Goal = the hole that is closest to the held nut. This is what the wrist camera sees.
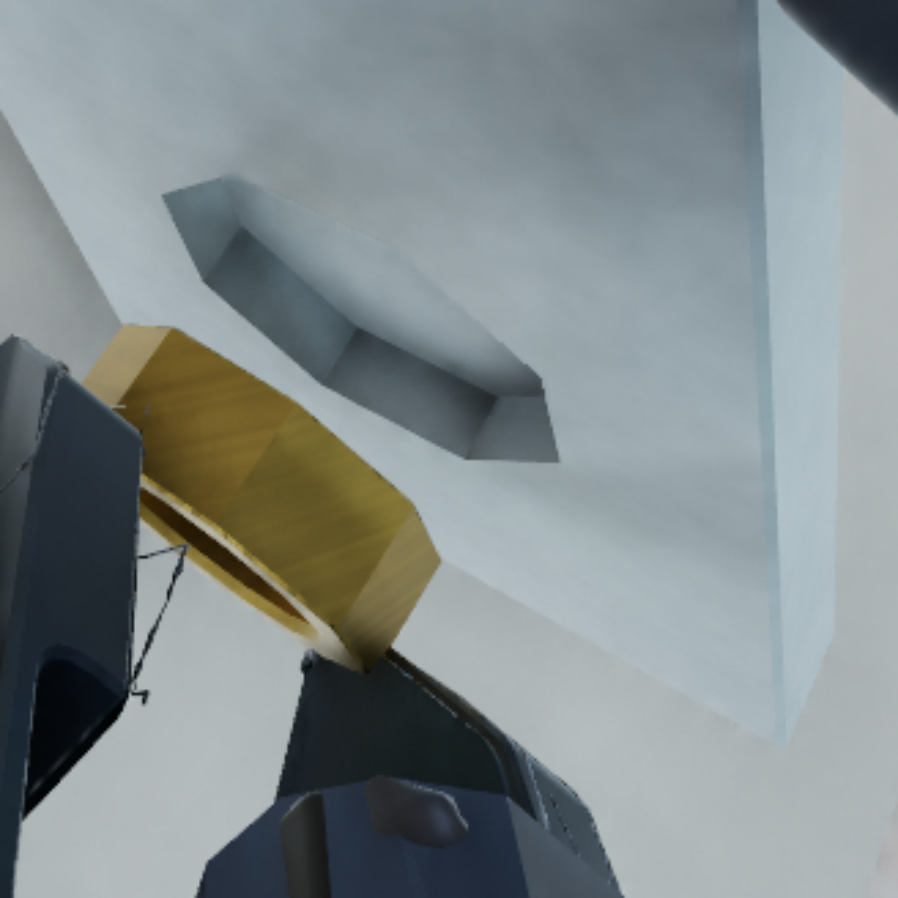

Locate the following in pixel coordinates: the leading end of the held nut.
(280, 436)
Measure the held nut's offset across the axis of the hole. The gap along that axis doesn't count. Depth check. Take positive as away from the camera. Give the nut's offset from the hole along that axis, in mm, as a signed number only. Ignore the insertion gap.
+4.5
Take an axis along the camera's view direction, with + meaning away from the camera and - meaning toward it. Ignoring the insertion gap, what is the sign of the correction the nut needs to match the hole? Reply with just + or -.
-
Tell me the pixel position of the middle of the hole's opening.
(354, 324)
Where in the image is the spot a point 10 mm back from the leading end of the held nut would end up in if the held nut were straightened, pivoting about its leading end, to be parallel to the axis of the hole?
(208, 553)
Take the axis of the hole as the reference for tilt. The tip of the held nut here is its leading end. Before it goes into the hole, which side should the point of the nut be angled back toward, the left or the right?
It should be angled back toward the left.
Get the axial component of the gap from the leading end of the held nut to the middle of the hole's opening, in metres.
0.0090 m
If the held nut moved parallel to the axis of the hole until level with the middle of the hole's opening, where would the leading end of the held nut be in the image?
(341, 338)
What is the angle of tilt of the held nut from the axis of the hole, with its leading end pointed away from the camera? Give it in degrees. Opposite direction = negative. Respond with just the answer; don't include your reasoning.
-4.6
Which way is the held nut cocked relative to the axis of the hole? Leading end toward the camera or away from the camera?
toward
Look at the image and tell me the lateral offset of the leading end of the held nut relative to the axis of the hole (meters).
0.0046 m
